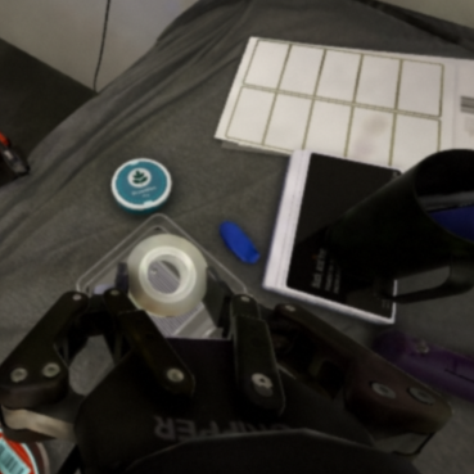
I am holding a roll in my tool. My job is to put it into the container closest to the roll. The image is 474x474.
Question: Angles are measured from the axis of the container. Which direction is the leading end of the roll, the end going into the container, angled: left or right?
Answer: left
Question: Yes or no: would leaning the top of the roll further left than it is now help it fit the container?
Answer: yes
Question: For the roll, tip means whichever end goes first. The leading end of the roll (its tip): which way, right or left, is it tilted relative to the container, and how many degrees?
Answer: Left, 5°
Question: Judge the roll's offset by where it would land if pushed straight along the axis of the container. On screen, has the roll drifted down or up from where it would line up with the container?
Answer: Up
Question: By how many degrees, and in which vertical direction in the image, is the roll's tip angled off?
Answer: 6° up
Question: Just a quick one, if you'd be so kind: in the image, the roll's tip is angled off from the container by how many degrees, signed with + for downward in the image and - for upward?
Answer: -6°
